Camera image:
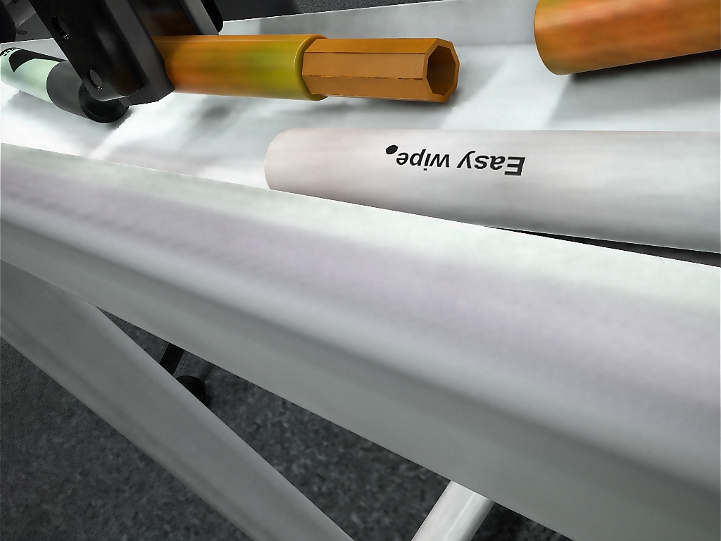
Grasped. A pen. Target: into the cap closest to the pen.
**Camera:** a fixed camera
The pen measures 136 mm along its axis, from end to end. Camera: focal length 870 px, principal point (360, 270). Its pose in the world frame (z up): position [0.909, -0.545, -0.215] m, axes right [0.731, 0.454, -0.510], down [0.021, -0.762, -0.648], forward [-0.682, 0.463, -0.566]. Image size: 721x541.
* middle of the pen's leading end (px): (441, 70)
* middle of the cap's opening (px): (555, 32)
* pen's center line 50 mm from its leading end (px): (279, 67)
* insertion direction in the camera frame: [0.73, 0.02, -0.68]
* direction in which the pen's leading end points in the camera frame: [0.75, 0.17, -0.64]
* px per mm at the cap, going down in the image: 5.3
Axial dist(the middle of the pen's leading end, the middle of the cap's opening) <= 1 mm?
no
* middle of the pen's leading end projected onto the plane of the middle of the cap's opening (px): (552, 51)
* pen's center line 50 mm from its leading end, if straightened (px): (284, 97)
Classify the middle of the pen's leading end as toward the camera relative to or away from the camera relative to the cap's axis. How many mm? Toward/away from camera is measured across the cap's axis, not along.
toward, 2 mm
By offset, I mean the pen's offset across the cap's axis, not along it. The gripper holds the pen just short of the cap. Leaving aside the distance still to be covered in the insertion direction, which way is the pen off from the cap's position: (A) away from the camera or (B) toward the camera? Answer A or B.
B
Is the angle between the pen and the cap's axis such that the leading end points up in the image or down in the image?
down
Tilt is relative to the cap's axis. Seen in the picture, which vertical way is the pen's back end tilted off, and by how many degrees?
Up, 9°
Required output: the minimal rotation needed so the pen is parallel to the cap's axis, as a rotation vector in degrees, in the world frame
[0, -7, 5]
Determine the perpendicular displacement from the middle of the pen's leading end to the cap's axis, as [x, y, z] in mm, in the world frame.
[0.0, 3.4, 1.8]
